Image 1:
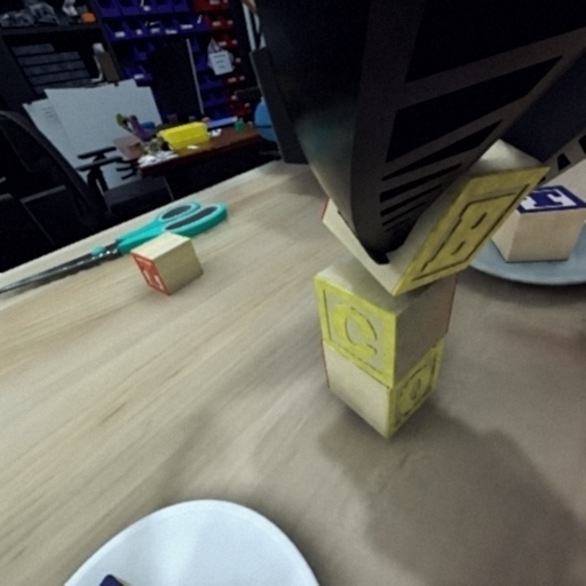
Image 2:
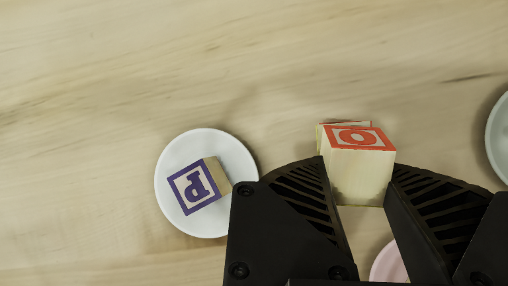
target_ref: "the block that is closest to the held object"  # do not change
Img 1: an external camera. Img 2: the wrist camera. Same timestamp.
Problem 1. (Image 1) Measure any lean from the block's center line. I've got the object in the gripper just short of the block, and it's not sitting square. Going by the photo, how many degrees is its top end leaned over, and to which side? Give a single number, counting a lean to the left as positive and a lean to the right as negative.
-22.8°
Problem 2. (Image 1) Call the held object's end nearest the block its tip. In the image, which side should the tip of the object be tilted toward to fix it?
Right
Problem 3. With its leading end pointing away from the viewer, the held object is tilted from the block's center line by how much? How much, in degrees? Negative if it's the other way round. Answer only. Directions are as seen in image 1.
5.8
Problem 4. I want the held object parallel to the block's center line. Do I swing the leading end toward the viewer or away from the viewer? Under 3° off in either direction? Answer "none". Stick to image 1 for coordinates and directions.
Toward
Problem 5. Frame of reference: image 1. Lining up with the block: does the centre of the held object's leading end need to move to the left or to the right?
Left
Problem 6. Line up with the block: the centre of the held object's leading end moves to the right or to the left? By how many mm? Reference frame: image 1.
Left, 2.0 mm
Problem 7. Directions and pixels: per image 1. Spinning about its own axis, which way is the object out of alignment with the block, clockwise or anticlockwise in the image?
It's out clockwise.
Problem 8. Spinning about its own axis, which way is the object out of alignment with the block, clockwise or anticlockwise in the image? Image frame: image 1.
It's out clockwise.
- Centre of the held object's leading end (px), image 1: (392, 244)
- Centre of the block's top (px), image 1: (384, 268)
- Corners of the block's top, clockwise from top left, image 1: (314, 275), (376, 236), (459, 261), (395, 315)
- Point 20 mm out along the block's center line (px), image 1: (385, 202)
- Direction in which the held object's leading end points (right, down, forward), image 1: [-0.20, 0.66, 0.72]
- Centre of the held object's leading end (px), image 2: (347, 152)
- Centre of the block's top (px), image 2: (345, 149)
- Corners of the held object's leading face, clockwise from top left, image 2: (323, 124), (379, 127), (370, 179), (317, 176)
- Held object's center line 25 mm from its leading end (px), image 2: (357, 174)
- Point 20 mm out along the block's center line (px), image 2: (345, 150)
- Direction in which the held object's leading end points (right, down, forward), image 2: [0.03, -0.38, 0.92]
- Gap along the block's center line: 8.1 mm
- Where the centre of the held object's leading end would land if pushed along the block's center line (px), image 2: (347, 152)
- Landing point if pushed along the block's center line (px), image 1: (391, 268)
